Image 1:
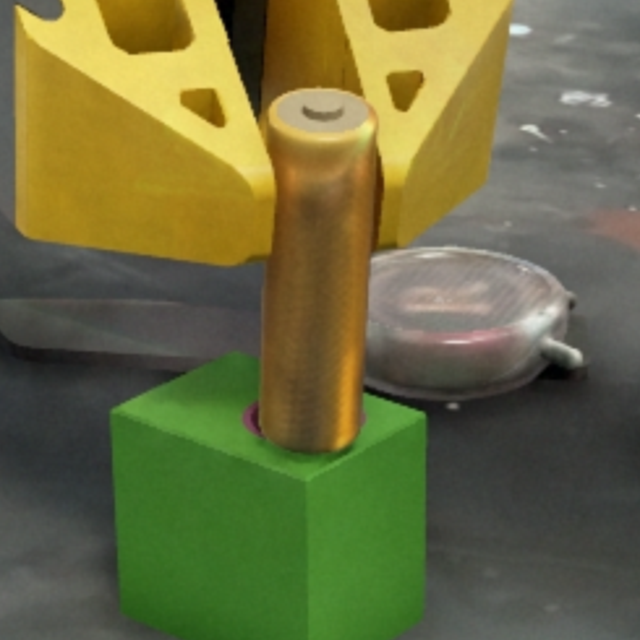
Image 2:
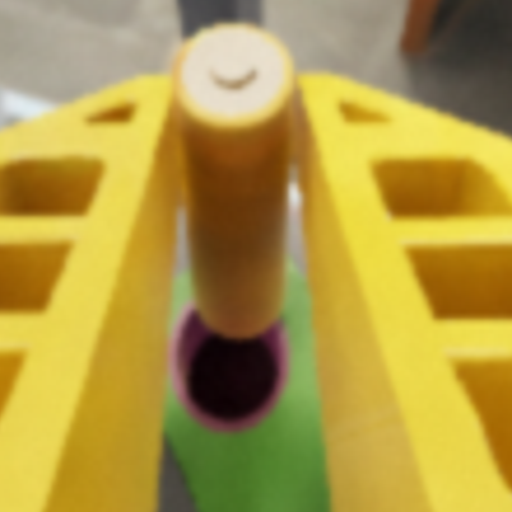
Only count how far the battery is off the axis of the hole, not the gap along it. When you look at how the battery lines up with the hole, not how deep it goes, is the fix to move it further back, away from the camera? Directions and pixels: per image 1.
Yes
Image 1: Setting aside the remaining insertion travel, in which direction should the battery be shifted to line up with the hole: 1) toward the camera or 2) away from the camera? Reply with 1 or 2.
2
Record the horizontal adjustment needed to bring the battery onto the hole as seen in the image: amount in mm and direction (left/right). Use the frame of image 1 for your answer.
0.9 mm left
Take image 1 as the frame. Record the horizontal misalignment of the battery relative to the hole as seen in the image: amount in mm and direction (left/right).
0.9 mm right
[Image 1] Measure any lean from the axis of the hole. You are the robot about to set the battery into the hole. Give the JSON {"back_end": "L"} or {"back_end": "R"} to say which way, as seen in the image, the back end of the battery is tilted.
{"back_end": "R"}
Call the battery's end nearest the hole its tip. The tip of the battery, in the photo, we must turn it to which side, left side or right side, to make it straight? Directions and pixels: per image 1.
right
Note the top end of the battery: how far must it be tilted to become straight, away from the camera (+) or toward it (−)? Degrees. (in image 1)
10°
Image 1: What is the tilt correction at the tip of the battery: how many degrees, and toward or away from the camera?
10° toward the camera
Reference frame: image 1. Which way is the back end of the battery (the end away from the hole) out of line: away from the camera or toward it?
Toward it
